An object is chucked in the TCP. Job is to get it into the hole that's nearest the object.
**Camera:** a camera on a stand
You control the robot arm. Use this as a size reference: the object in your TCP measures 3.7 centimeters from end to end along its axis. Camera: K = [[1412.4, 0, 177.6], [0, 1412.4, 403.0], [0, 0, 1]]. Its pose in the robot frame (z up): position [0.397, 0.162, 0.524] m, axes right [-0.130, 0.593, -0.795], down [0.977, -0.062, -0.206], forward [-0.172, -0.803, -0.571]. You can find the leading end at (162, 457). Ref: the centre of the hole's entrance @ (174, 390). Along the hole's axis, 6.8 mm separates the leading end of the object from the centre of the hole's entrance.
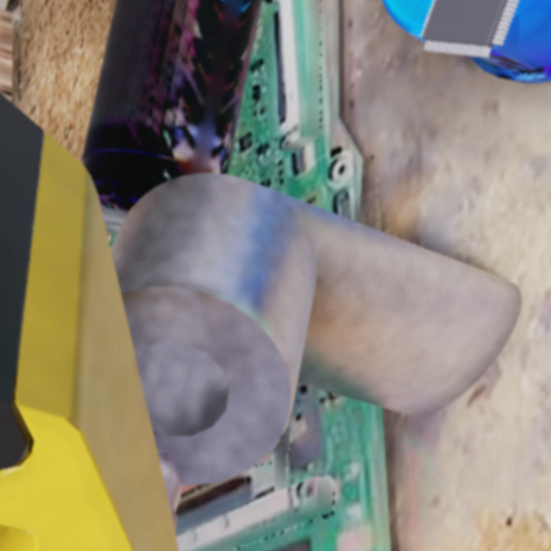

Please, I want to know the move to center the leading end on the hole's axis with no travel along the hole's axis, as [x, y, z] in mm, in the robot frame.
[-3.1, 2.2, 1.9]
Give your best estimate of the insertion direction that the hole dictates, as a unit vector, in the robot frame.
[-0.68, -0.54, -0.50]
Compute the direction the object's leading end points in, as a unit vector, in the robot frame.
[-0.66, -0.55, -0.50]
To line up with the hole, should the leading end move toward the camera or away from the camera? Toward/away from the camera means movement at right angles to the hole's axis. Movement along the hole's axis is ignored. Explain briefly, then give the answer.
Leading end at (162, 457), hole at (174, 390)
Gap along the axis ≈ 6.8 mm
Pushed straight in, it lands at (173, 423)
Its miss has a component of 31.7 px away from the camera
Scale that way ≈ 7.62 px/mm
Offset = 31.7 / 7.62 = 4.2 mm
Answer: toward
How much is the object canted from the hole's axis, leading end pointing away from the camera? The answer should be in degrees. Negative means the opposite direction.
1
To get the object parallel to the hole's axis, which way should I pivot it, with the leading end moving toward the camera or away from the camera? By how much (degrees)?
toward, 1°
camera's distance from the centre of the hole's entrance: 15.3 cm
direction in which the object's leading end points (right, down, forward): [0.16, -0.51, 0.84]
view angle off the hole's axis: 33°
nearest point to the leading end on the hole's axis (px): (163, 424)
